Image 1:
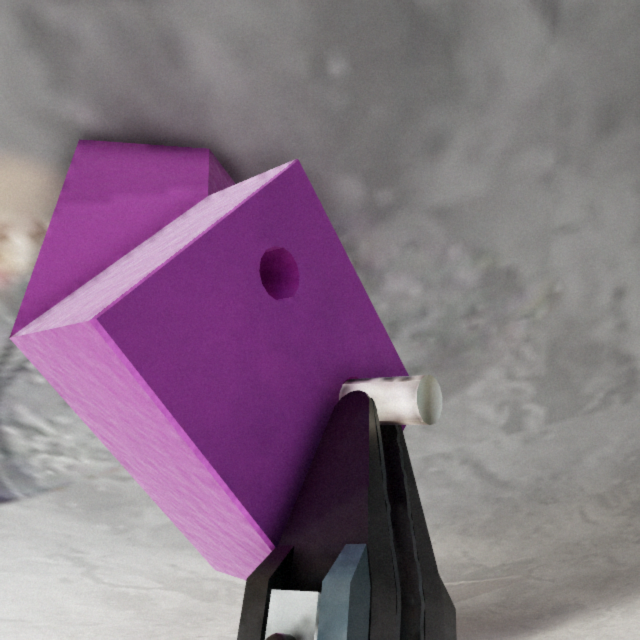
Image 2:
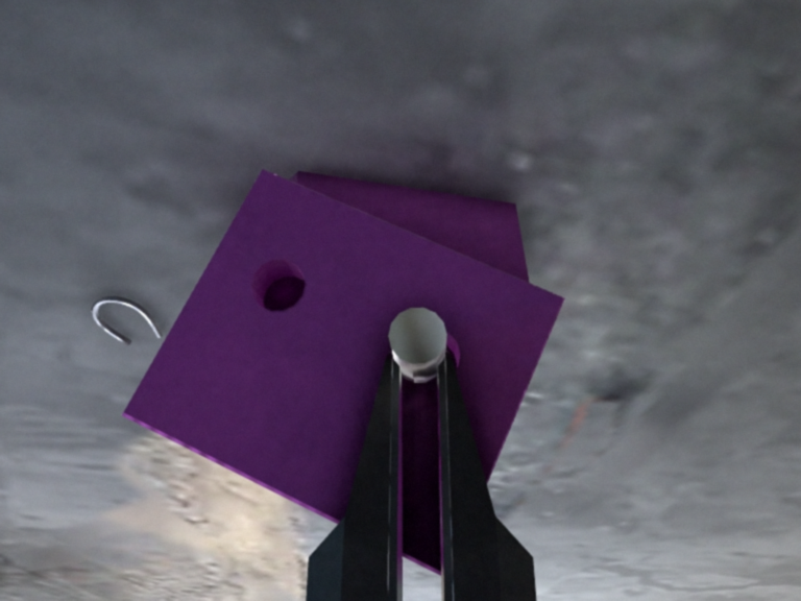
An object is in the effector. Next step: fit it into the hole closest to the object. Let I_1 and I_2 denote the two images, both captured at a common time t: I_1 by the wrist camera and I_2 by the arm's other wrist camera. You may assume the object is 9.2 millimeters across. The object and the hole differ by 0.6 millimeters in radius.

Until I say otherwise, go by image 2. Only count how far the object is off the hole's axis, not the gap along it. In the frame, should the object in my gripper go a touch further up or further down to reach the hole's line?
up

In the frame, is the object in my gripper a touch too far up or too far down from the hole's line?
down

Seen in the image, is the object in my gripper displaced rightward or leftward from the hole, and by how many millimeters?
Leftward, 2.3 mm

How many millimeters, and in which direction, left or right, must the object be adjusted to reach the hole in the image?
2.3 mm, right

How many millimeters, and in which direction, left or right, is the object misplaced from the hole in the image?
2.3 mm, left
